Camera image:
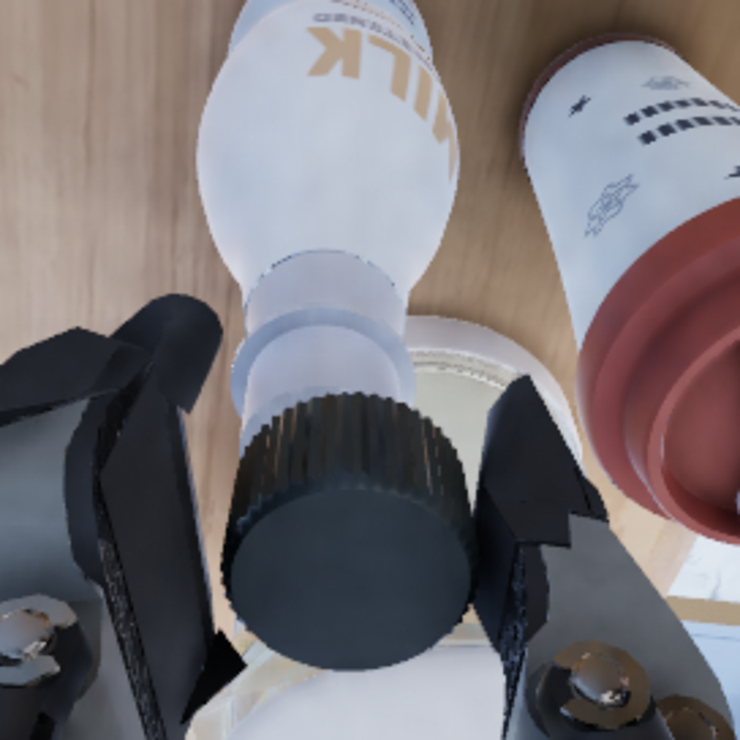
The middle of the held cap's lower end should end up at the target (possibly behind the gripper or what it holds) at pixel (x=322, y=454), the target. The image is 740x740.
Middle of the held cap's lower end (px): (350, 490)
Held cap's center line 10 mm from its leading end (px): (350, 536)
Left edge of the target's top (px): (238, 453)
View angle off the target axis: 39 deg
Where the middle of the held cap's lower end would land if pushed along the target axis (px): (349, 413)
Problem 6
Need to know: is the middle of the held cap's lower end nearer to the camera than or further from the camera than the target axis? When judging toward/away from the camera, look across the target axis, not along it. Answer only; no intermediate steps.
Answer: Nearer
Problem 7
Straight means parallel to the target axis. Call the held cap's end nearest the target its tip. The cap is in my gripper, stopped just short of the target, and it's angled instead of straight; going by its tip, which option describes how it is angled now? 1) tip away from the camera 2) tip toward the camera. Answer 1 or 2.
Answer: 1
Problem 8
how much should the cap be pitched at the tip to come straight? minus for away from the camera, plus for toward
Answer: +6°
